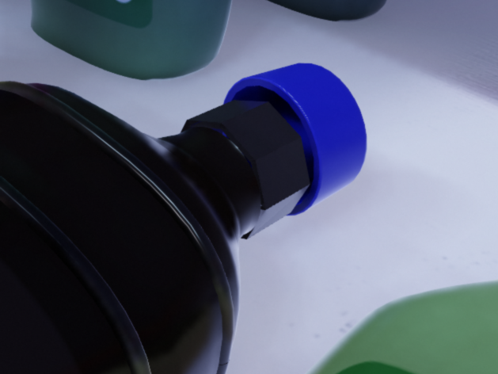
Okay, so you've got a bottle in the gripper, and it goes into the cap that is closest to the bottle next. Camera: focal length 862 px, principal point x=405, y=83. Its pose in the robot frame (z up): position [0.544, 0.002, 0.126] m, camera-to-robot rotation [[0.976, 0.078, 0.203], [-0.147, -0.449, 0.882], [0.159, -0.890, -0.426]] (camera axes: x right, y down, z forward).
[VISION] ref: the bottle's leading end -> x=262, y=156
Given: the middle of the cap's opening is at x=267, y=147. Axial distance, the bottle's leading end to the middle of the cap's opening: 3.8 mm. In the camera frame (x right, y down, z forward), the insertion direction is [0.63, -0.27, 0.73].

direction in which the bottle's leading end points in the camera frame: [0.57, -0.29, 0.77]

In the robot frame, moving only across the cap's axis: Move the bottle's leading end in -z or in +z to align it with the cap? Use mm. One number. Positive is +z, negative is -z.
-0.5
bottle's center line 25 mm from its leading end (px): x=173, y=201
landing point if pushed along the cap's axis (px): x=275, y=150

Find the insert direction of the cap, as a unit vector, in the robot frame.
[0.74, 0.67, 0.03]

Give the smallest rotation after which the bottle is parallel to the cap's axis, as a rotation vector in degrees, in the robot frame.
[0, 0, -4]

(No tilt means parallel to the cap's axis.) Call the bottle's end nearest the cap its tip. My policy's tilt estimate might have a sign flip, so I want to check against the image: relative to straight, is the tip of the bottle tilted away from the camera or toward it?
The tip is tilted away from the camera.

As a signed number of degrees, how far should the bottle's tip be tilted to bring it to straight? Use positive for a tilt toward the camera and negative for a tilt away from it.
+4°

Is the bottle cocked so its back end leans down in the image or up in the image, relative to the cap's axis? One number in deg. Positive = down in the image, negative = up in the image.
3

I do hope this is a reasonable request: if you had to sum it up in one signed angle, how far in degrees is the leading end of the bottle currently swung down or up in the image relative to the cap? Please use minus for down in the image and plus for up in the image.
+3°
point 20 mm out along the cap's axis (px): x=195, y=178
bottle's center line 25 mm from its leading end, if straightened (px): x=166, y=198

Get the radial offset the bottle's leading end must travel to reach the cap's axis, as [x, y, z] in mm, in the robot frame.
[-1.6, 1.8, -0.5]
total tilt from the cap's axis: 4°
